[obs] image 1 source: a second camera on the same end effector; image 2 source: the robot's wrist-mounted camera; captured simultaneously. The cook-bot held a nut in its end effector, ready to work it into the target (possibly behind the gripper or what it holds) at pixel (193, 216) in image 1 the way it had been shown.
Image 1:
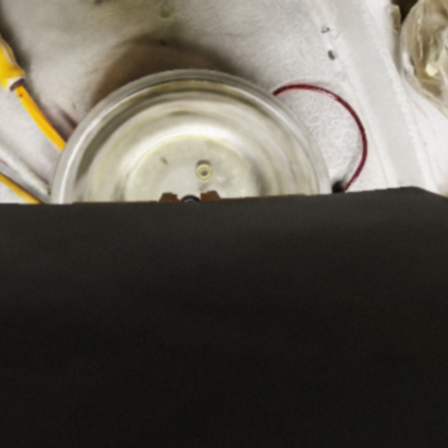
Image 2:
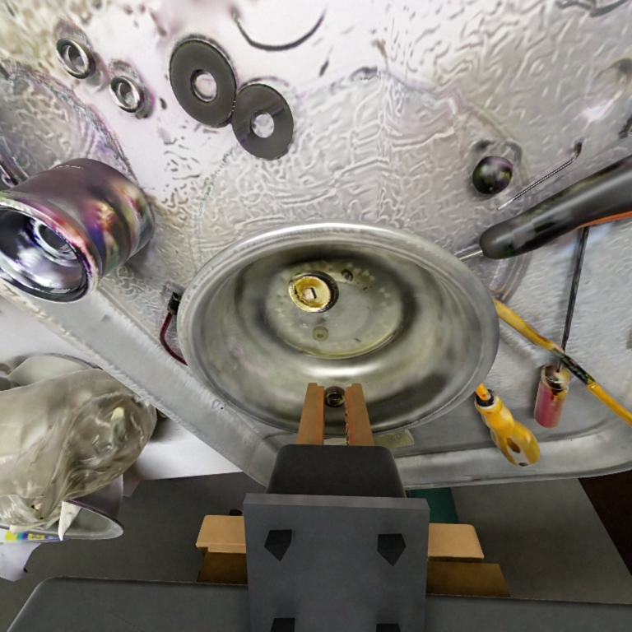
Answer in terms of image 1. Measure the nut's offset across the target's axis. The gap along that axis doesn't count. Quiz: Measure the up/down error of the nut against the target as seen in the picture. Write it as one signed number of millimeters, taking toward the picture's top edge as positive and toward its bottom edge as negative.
+7 mm
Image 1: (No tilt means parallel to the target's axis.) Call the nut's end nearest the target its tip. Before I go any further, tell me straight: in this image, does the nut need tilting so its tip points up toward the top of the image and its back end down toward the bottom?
No
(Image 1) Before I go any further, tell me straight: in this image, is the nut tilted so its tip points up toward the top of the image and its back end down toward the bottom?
Yes
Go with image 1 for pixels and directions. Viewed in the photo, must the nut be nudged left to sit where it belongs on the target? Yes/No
No
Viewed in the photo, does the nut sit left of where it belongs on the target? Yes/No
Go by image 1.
Yes
